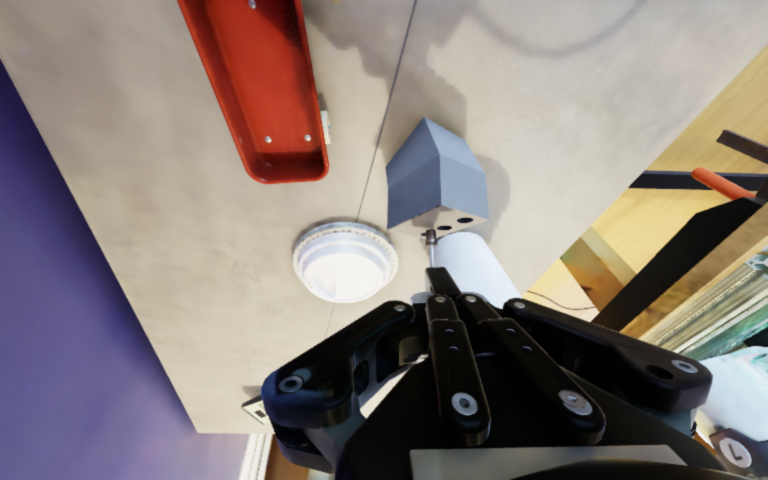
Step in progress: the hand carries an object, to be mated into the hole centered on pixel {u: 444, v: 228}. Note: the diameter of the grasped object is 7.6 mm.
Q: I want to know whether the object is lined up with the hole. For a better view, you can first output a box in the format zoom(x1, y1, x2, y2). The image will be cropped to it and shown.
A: zoom(370, 210, 470, 310)
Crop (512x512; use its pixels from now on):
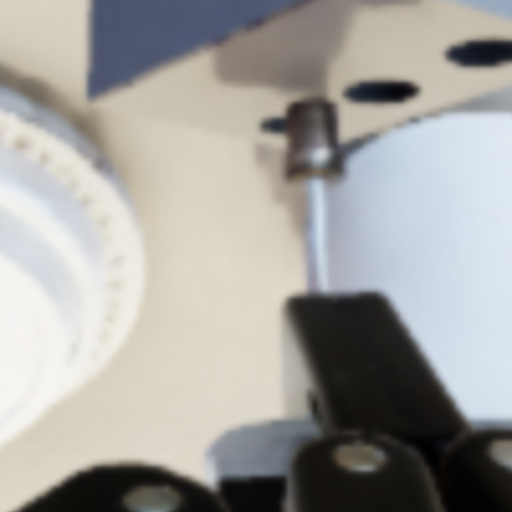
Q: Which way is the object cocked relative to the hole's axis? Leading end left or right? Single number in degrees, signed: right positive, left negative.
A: -2.0
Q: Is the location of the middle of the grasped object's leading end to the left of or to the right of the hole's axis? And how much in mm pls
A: 8.6 mm left
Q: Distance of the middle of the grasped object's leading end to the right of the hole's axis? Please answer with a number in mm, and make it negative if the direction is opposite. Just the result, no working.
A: -8.6
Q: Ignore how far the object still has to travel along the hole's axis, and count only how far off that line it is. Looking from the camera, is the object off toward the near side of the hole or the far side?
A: Near side
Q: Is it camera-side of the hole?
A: Yes.
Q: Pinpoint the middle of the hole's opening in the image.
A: [381, 92]
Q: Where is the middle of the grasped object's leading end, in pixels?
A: [311, 108]
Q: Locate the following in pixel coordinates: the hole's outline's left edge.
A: [342, 93]
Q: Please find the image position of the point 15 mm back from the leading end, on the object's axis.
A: [318, 224]
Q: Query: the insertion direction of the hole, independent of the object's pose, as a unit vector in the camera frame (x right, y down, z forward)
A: [0.02, -0.96, 0.28]
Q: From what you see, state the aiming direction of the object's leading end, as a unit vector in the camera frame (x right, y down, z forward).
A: [0.00, -0.94, 0.34]
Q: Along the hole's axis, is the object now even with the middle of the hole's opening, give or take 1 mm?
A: no
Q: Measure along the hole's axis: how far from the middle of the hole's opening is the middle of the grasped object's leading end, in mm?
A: 3.1 mm
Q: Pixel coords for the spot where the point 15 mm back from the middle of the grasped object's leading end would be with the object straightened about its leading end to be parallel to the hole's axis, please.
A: [313, 226]
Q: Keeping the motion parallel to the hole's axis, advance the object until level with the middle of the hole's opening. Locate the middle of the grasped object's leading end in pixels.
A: [310, 85]
